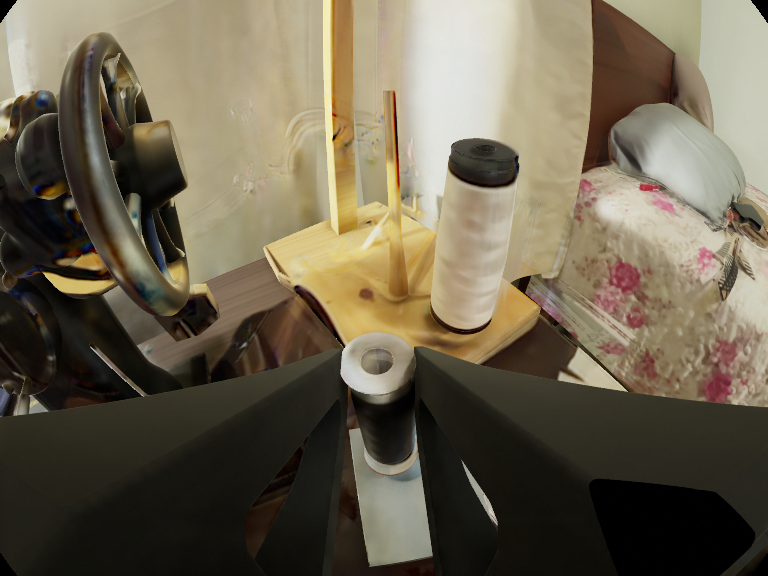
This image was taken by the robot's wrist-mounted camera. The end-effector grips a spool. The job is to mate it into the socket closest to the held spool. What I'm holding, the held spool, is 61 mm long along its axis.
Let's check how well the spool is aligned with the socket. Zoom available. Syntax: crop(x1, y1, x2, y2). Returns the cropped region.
crop(280, 290, 510, 520)
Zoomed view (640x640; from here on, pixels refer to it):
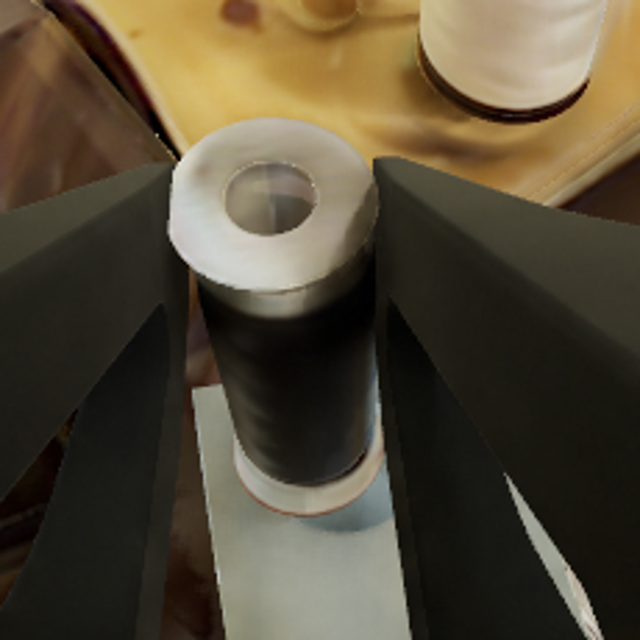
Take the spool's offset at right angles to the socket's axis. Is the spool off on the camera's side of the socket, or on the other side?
the camera's side
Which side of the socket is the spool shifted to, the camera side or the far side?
The camera side, 3 mm.
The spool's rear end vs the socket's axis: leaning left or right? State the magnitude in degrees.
0°
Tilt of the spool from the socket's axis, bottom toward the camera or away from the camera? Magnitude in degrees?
0°
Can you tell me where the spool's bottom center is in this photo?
(308, 453)
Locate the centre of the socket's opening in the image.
(344, 463)
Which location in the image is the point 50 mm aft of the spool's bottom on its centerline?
(274, 270)
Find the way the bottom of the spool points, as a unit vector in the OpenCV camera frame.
[0.08, 0.76, 0.65]
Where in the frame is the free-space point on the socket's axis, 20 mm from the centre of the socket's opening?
(340, 415)
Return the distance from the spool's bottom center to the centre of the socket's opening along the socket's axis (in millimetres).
14 mm
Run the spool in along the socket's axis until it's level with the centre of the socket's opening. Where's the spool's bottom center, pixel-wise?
(313, 484)
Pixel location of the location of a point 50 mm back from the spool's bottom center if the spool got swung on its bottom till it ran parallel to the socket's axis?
(276, 267)
